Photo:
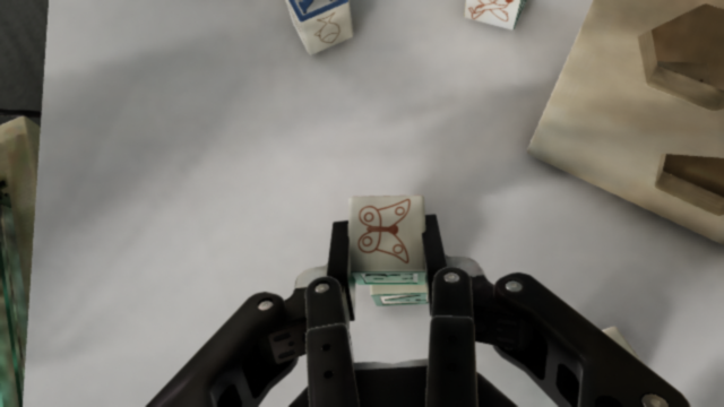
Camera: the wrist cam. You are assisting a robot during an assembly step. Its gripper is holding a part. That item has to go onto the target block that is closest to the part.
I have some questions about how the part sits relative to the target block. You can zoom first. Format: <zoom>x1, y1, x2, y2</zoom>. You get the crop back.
<zoom>300, 170, 450, 320</zoom>
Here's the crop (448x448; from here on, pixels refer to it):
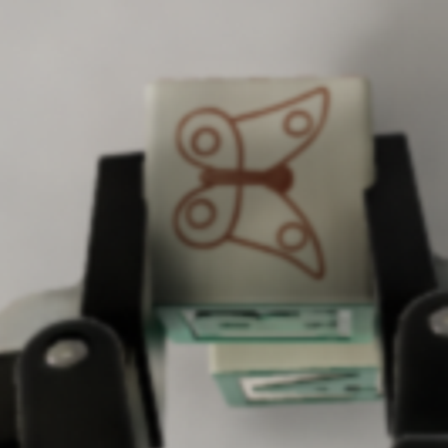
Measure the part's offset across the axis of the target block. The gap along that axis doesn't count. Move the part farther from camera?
No
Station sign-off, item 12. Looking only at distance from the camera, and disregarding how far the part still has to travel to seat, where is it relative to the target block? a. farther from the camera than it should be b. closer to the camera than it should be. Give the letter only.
a
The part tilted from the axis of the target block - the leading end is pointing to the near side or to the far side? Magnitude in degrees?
Far side, 2 degrees
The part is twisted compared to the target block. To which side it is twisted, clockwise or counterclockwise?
Clockwise
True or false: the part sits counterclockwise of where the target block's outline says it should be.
False.
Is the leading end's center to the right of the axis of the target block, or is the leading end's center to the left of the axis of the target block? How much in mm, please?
Left, 4 mm
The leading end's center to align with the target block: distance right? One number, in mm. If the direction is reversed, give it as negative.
4
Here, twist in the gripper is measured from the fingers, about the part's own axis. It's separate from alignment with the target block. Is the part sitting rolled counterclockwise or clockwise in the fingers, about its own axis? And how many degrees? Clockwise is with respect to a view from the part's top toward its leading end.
Clockwise, 4 degrees
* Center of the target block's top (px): [305, 266]
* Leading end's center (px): [270, 241]
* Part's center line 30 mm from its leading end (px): [259, 187]
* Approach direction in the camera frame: [0.12, 0.36, 0.93]
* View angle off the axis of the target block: 15 degrees
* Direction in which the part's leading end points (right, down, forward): [0.10, 0.33, 0.94]
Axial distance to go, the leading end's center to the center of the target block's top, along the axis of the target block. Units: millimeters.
Can't tell exactly from nearly end-on: about 0 to 11 mm. A look from the side would help.
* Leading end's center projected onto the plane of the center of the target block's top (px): [271, 243]
